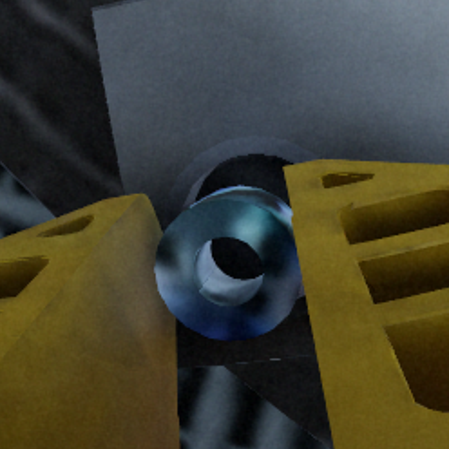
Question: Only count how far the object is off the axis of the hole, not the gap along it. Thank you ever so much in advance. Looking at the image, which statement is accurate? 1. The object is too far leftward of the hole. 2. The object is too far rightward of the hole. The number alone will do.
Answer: 1

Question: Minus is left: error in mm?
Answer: -1 mm

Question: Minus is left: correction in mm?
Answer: 1 mm

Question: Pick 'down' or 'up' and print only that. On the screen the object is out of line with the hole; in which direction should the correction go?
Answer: up

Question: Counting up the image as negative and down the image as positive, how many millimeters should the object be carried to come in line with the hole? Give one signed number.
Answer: -1 mm
